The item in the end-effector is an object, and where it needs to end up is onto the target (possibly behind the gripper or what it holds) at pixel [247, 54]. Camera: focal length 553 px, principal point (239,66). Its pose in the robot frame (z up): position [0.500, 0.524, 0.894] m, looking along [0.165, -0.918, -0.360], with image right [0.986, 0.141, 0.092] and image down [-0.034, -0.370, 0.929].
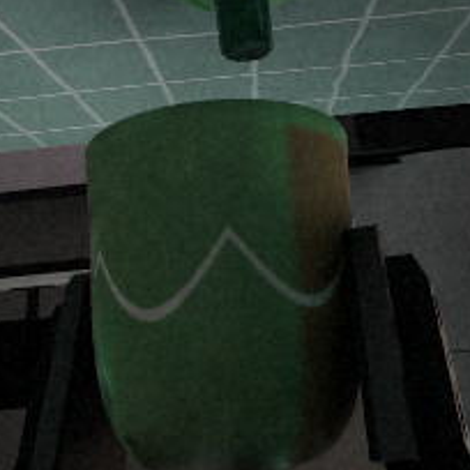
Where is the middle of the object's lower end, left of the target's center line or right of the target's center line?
Left
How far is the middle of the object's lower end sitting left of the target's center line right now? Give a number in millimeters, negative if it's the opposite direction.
9
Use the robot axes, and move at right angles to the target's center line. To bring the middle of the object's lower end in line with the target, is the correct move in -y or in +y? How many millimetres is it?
4 mm +y
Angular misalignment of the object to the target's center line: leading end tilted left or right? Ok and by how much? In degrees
0.0°
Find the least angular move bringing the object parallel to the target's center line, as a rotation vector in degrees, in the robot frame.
[6, 1, 0]
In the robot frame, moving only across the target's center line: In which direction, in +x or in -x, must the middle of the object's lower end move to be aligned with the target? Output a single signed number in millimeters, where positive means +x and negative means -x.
9
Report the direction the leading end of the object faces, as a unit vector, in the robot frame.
[0.02, -0.10, -0.99]
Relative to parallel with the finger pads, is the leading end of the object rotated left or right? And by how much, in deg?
0.2° right
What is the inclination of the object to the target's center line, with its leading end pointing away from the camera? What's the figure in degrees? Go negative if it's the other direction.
5.8
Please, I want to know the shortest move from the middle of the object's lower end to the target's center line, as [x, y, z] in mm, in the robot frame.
[8.8, 4.0, 0.0]
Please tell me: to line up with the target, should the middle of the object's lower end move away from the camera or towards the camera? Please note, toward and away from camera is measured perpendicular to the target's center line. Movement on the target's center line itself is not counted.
Towards
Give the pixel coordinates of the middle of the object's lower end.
(217,149)
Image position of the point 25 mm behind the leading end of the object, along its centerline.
(225,259)
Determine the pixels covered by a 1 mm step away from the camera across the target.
1.5
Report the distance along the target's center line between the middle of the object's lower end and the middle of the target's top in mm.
22 mm
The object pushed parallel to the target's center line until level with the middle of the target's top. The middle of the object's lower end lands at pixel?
(210,61)
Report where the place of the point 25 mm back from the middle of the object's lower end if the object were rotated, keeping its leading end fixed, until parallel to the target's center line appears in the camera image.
(225,260)
